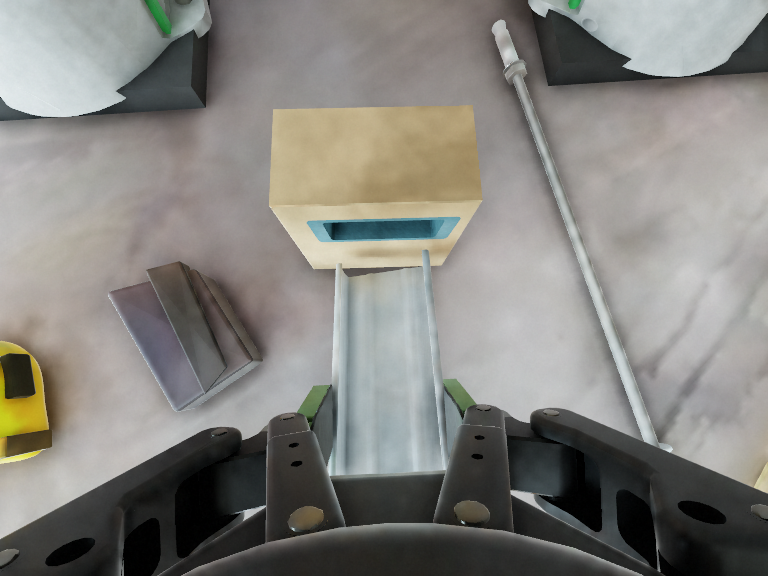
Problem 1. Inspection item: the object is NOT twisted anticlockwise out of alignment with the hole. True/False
False
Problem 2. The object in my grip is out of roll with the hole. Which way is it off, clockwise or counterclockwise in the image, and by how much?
Counterclockwise, by 14°.
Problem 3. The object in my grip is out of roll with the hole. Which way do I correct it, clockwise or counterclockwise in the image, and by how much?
Clockwise, by 14°.
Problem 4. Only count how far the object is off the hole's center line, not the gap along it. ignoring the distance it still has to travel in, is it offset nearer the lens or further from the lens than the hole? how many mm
further from the lens, 24.1 mm
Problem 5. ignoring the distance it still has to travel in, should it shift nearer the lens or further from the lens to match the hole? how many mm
nearer the lens, 24.1 mm
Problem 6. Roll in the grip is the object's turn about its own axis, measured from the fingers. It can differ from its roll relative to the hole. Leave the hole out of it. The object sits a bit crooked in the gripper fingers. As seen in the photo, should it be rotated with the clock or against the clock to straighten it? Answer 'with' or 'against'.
with
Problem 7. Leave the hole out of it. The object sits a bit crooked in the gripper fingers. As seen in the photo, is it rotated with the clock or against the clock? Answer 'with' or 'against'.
against
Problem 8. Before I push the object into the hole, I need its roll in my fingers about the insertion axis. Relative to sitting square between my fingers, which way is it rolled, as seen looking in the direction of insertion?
Counterclockwise
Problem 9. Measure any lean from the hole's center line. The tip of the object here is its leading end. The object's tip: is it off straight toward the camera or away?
Away, by 14°.
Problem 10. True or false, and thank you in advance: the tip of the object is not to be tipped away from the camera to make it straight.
True
